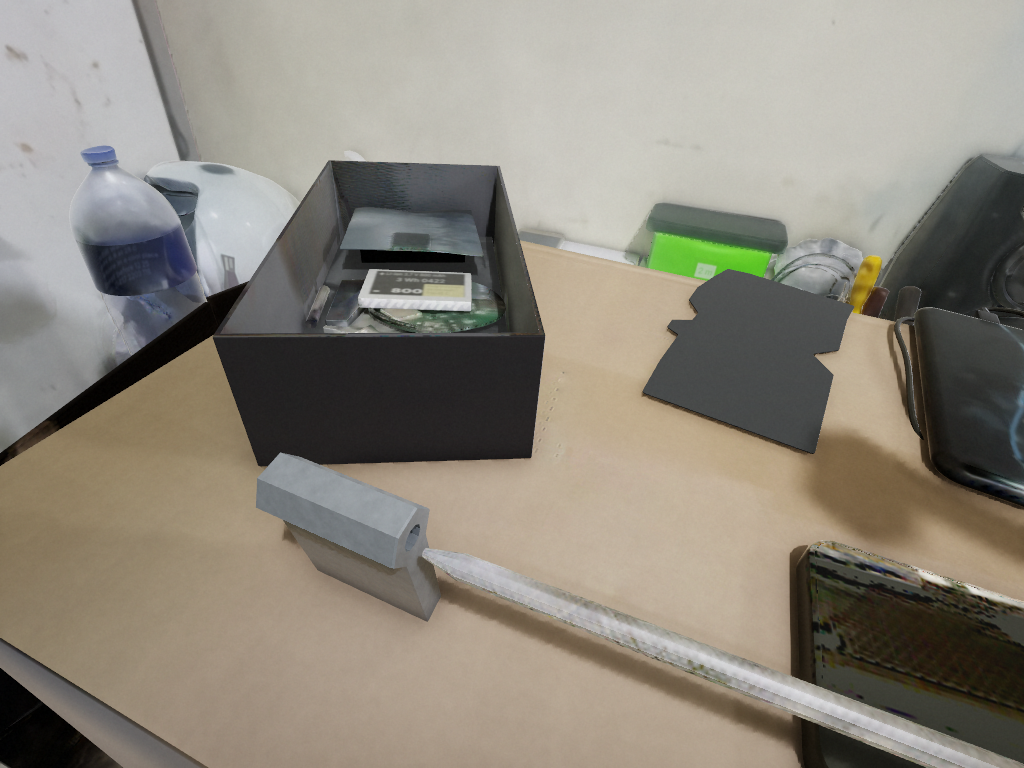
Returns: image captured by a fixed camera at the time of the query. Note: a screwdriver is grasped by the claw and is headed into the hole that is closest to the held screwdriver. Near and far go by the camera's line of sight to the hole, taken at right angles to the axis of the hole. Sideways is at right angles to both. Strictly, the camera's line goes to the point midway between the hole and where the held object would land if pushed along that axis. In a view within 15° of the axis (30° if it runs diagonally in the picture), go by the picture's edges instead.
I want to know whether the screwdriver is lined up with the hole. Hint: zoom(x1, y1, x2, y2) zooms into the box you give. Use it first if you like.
zoom(380, 470, 540, 630)
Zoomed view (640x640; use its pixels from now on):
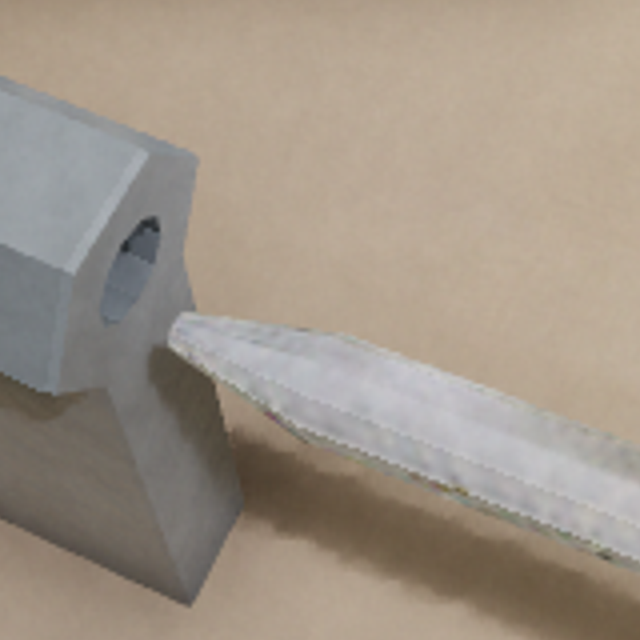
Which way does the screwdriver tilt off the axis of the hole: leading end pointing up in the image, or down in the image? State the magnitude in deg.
2° down
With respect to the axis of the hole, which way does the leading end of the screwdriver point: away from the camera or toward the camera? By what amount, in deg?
2° away
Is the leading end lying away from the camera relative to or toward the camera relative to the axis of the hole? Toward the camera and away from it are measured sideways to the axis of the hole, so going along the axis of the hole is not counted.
toward
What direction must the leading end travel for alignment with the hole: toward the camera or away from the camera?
away
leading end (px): (177, 330)
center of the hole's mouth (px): (130, 271)
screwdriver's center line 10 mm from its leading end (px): (347, 395)
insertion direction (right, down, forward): [-0.92, -0.28, 0.28]
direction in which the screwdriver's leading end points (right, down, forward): [-0.92, -0.24, 0.30]
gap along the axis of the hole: 4.4 mm
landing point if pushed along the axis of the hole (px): (106, 300)
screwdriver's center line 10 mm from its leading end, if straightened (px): (346, 403)
